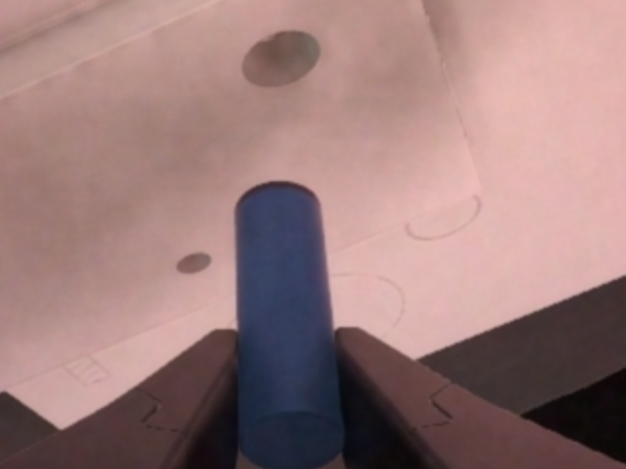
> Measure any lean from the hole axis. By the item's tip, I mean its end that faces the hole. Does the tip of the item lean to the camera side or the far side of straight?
It leans to the far side, by 13°.
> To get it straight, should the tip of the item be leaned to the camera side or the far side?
Lean it 13° to the camera side.
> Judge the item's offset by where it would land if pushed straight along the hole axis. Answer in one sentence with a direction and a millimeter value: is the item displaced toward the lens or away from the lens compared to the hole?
It is displaced 5.0 mm toward the lens.
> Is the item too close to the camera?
Yes.
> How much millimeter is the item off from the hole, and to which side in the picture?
10.6 mm to the left
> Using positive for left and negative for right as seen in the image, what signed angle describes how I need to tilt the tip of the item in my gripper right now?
10°
